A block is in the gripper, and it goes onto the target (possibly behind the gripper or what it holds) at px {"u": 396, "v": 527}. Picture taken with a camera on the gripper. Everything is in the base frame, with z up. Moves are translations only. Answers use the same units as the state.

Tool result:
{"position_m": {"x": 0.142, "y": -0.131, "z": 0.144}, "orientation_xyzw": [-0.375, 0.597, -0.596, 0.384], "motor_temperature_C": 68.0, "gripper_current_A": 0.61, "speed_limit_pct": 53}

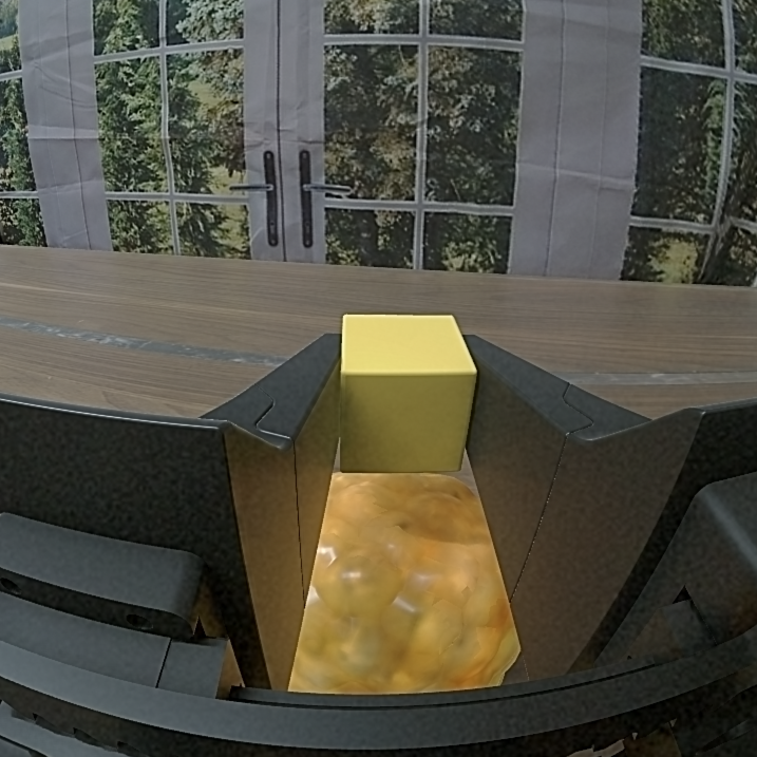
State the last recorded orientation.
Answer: [-0.375, 0.597, -0.596, 0.384]
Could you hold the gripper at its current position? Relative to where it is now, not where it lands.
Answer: {"x": 0.000, "y": 0.000, "z": 0.000}
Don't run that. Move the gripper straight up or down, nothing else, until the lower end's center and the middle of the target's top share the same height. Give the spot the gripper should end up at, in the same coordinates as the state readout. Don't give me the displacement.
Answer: {"x": 0.142, "y": -0.131, "z": 0.122}
